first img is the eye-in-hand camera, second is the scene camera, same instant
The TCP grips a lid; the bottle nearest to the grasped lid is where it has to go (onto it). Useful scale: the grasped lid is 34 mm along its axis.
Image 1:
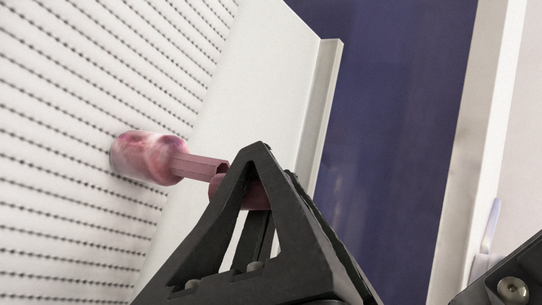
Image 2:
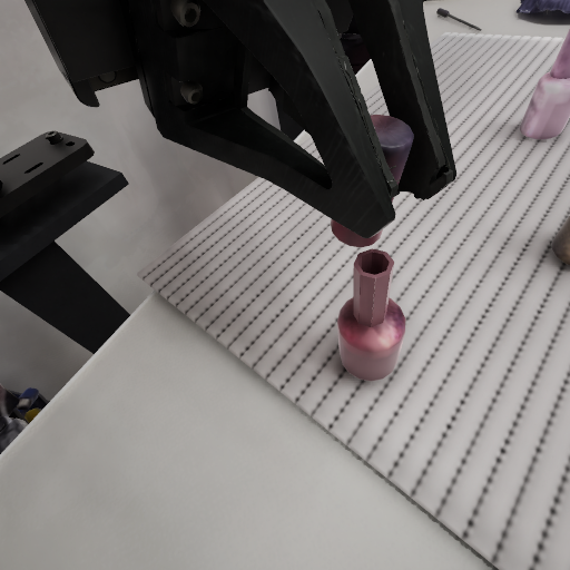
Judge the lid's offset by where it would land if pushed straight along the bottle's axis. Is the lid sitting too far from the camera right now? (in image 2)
Yes
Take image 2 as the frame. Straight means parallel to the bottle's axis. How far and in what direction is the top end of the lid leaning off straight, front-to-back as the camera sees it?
2.9° toward the camera
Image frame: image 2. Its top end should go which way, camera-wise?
Away from the camera.
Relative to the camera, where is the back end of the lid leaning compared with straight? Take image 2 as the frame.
Toward the camera
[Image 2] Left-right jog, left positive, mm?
-6.1 mm
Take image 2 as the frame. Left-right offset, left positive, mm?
6.1 mm
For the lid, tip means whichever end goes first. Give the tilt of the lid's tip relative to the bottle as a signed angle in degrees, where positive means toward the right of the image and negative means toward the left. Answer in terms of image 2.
-10.9°
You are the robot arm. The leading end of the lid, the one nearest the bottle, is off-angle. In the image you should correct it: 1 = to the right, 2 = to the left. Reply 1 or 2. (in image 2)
1
